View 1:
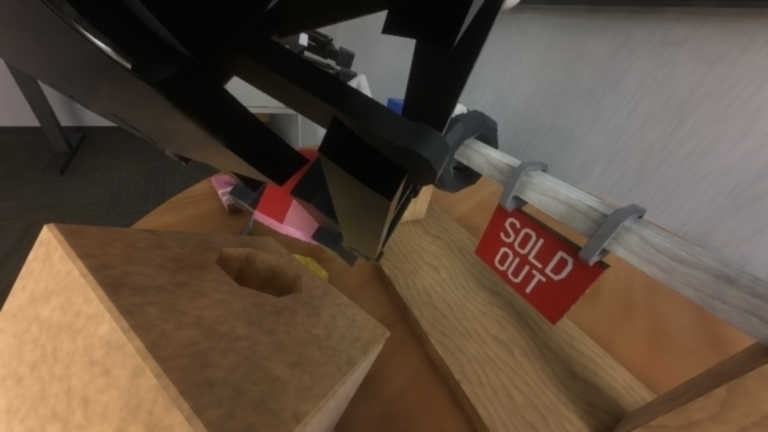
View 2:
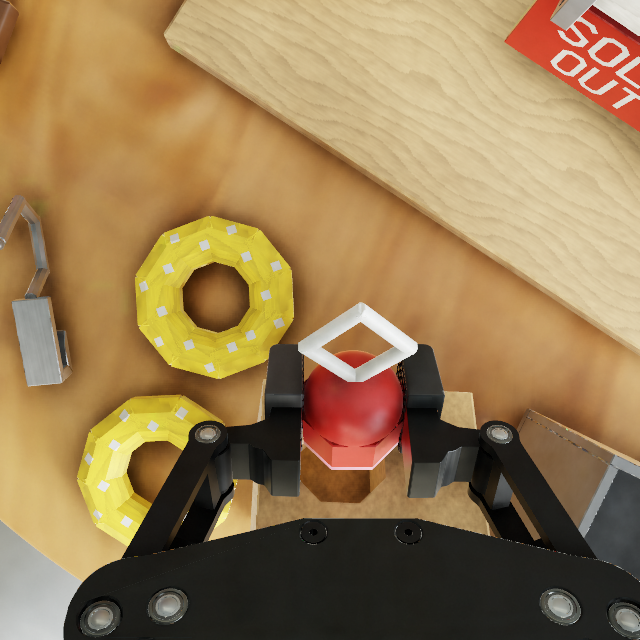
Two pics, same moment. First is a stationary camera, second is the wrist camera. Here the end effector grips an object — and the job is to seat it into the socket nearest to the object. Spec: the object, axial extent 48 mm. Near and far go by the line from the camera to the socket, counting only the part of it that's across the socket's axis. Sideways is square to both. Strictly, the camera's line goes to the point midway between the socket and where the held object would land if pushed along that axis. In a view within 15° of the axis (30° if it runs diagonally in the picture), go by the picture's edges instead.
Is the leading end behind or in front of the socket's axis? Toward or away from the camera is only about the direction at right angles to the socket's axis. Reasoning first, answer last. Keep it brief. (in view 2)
View 2: leading end at (350, 426), socket at (339, 457)
View 1: leading end at (293, 229), socket at (263, 269)
Let g be the gap along the axis, d the offset away from view 2's camera, and s the offset to the right in view 2
s ≈ -0.4 mm
In view 2 it looks 7.6 mm out along the axis: 0.4 g + 0.92 d = 7.6
In view 1 it looks 13.0 mm out along the axis: 0.91 g + 0.22 d - 0.36 s = 13.0
Solving: g = 13.6 mm, d = 2.4 mm
Answer: Behind
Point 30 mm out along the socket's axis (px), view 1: (316, 176)
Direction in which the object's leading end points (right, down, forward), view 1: [-0.41, 0.91, -0.02]
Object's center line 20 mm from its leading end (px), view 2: (354, 384)
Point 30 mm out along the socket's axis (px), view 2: (361, 405)
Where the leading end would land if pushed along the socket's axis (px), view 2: (341, 448)
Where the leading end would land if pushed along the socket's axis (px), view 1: (270, 270)
